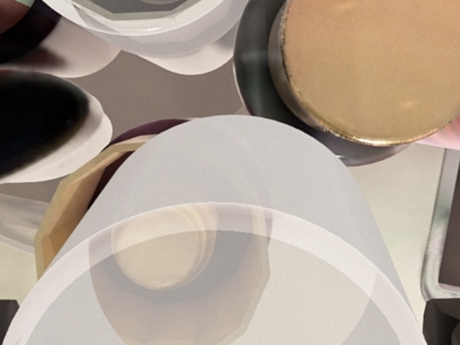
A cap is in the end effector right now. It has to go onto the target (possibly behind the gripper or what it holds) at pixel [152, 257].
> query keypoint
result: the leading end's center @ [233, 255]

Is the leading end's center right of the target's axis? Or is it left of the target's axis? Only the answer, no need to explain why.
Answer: right

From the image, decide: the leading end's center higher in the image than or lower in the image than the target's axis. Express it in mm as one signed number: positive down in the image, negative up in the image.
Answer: -2.1

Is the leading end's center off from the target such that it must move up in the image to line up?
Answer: no

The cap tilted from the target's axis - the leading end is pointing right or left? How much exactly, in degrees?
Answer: right, 2°

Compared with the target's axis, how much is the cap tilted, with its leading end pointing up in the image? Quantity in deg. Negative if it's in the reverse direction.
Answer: 11

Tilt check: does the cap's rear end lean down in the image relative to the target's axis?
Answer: yes

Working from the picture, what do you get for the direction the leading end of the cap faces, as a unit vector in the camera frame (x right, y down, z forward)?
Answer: [0.00, -0.14, 0.99]

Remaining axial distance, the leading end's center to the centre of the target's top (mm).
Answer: Unclear from nearly end-on: roughly 0 to 13 mm. A side view would help.

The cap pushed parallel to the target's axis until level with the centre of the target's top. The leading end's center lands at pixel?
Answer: [232, 245]

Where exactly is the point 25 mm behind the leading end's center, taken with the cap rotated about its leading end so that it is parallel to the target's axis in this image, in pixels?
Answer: [235, 293]
